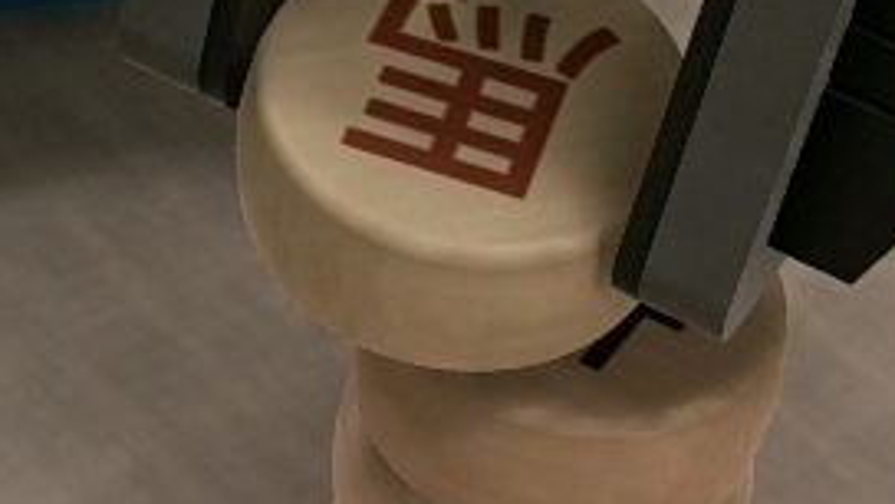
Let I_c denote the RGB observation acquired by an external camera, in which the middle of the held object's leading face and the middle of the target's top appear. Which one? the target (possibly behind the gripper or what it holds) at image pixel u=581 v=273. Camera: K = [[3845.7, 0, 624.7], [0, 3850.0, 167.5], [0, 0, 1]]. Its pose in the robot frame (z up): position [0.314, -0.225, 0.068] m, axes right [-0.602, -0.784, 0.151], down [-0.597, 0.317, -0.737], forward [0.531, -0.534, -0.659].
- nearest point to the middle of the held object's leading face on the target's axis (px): (595, 205)

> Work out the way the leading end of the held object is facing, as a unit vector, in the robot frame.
[0.11, -0.08, -0.99]
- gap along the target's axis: 5.4 mm
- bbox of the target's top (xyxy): [371, 133, 789, 426]

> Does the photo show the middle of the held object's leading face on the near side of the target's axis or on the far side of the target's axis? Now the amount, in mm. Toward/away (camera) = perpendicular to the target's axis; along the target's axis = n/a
2.1 mm to the near side

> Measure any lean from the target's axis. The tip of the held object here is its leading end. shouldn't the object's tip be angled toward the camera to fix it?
yes
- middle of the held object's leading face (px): (455, 205)

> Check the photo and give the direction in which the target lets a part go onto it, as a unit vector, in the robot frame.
[0.00, 0.00, -1.00]
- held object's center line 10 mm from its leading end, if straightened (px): (477, 71)
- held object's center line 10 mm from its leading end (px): (477, 88)

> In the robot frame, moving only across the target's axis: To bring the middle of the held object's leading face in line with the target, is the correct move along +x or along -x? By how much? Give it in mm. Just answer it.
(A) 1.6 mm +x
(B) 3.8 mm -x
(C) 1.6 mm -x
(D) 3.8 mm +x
B
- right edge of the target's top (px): (791, 312)
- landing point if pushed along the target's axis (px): (444, 274)
